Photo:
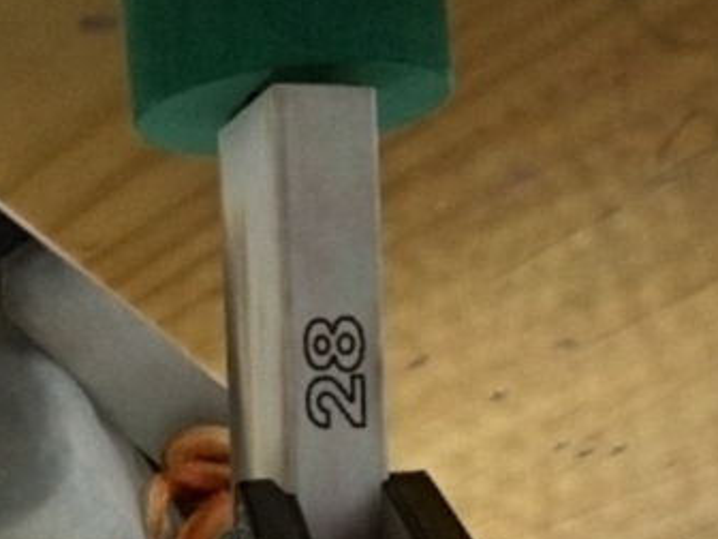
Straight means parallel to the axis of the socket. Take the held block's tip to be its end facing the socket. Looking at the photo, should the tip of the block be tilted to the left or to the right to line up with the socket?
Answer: To the left.
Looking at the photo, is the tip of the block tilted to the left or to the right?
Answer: To the right.
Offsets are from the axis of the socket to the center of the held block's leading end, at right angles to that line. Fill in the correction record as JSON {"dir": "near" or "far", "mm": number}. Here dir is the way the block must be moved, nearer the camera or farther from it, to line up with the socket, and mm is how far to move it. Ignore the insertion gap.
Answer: {"dir": "far", "mm": 9.6}
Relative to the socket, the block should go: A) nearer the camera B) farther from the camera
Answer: B
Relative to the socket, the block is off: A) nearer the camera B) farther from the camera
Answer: A
